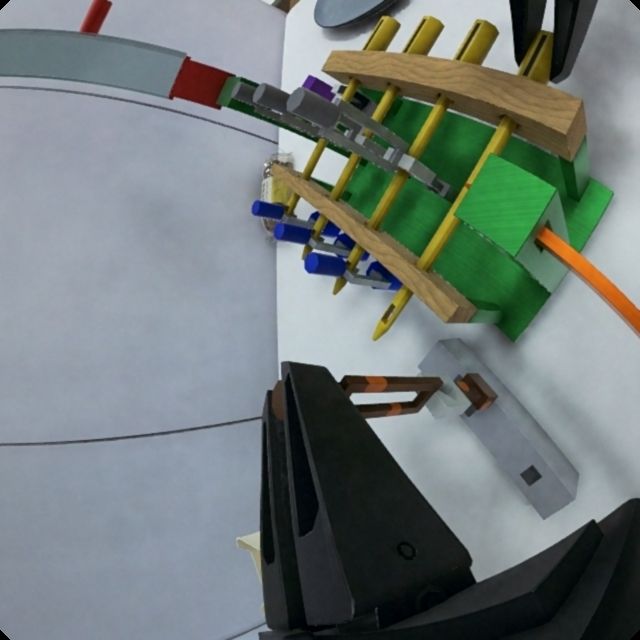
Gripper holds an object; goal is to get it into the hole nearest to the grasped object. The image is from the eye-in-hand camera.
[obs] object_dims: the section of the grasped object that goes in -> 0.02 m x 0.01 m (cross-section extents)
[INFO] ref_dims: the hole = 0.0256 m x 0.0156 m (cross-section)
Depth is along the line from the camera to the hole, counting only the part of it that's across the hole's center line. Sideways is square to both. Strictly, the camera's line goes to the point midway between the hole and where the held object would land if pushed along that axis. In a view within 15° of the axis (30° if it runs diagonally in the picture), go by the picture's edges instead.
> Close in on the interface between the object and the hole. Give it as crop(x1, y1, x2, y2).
crop(400, 310, 570, 480)
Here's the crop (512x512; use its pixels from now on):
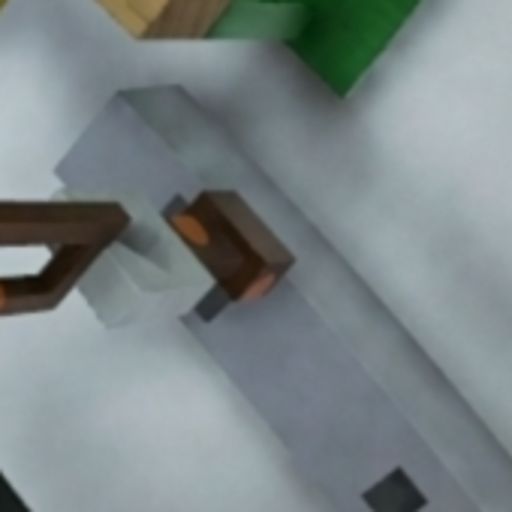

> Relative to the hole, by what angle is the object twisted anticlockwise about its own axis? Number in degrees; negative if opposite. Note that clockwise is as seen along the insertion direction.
+3.1

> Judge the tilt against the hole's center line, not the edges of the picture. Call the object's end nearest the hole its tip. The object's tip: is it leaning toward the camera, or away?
toward

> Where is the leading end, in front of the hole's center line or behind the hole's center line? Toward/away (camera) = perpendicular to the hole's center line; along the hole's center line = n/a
In front

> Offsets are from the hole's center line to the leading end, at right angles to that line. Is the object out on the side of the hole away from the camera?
No

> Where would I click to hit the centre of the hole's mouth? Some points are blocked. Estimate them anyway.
x=193, y=258

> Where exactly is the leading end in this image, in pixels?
x=250, y=242

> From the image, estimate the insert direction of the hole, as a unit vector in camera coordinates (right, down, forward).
[0.75, 0.01, 0.67]

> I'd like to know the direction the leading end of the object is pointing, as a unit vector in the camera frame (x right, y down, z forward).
[0.82, 0.14, 0.56]

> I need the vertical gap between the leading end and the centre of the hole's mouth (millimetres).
10.0 mm

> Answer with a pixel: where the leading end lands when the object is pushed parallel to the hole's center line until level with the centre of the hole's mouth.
x=265, y=233

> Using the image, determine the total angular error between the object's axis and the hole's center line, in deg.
10.6°
